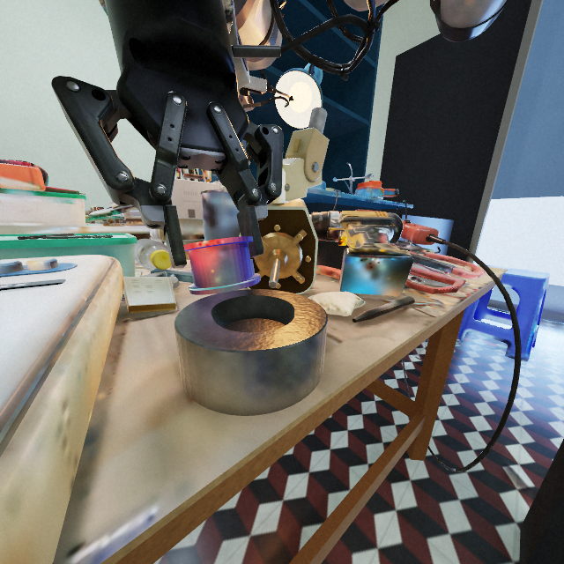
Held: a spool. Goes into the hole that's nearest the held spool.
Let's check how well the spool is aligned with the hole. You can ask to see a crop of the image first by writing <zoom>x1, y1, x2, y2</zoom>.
<zoom>100, 180, 330, 410</zoom>
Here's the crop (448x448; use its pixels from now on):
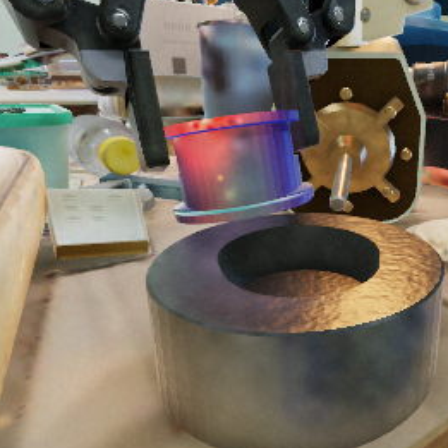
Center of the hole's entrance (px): [301, 254]
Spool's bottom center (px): [247, 207]
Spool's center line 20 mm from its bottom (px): [237, 157]
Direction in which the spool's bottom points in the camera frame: [0.15, 0.98, 0.15]
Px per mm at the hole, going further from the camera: 1.2
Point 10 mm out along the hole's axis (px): [301, 226]
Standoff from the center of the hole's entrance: 8 mm
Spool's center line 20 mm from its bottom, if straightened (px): [245, 157]
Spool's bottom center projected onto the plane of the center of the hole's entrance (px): [248, 227]
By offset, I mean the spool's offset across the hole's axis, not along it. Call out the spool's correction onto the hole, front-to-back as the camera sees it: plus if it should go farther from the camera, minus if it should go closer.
-30 mm
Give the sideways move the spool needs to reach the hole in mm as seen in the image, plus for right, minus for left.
+19 mm
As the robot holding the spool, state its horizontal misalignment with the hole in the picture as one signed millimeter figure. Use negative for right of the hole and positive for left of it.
+19 mm
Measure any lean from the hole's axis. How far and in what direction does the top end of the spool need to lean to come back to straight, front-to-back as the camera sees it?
8° toward the camera
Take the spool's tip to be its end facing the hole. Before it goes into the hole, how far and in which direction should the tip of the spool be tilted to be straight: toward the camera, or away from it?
8° away from the camera
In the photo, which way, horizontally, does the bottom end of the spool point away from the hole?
Right
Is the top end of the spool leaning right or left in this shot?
Left.
